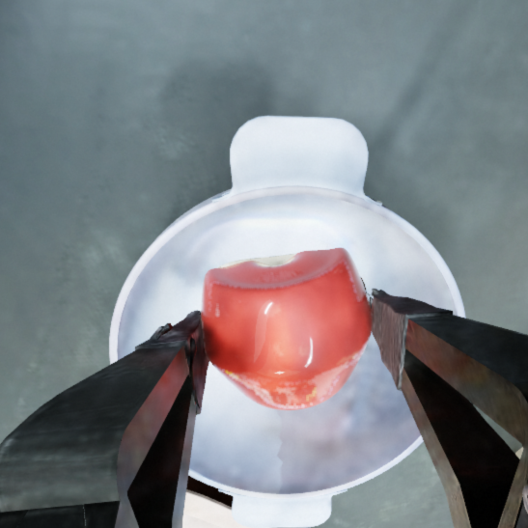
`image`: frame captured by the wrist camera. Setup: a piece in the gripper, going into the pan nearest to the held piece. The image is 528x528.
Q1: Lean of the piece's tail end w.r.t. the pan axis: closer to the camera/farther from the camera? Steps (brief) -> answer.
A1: If it were straight, the piece would be seen about 26° from end-on
It's seen about 30° from end-on
Its tail end leans 30 - 26 = 4° farther from the camera, so its leading end points closer to the camera
So: Farther
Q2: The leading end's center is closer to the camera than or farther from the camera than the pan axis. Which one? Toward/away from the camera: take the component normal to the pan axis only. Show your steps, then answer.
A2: Leading end at [286, 322], pan at [290, 365]
Gap along the axis ≈ 2.9 mm
Pushed straight in, it lands at [285, 318]
Its miss has a component of 46.6 px closer to the camera
Scale that way ≈ 2.7 px/mm
Offset = 46.6 / 2.7 = 17.3 mm
So: Closer
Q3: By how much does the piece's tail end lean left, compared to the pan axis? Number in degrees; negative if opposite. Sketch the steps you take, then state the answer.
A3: Leading end at [286, 322]
20 mm back along its center line: [292, 358]
If it were straight, that would be at [290, 354]
The difference has a component of 1.6 px right
At about 3.61 px/mm, that's 1.6 / 3.61 = 0.4 mm
Its tail end leans asin(0.4 / 20) = 1° that way, so its leading end points left
So: -1
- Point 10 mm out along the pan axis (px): [292, 381]
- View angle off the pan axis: 31 degrees
